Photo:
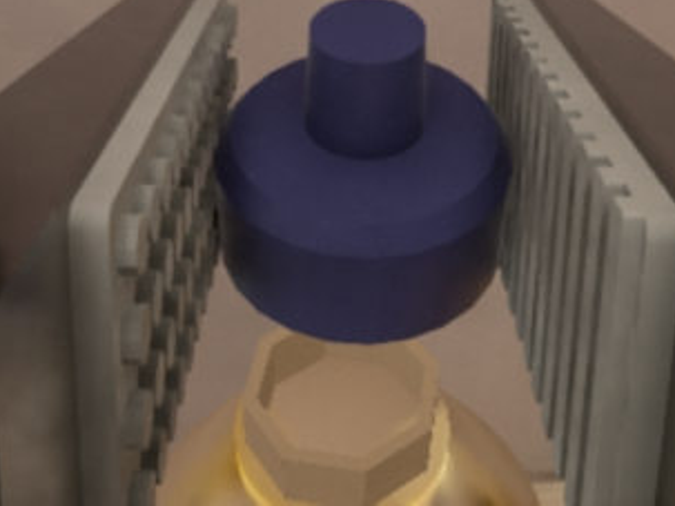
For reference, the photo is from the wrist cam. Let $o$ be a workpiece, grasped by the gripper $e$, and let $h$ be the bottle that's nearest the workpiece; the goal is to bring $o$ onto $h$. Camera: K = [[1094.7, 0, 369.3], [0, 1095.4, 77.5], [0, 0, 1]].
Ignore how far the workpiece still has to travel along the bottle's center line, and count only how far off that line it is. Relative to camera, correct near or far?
Near
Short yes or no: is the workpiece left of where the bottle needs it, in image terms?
No
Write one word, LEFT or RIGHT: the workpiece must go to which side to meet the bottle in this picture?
LEFT
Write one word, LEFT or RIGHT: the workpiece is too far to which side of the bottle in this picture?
RIGHT
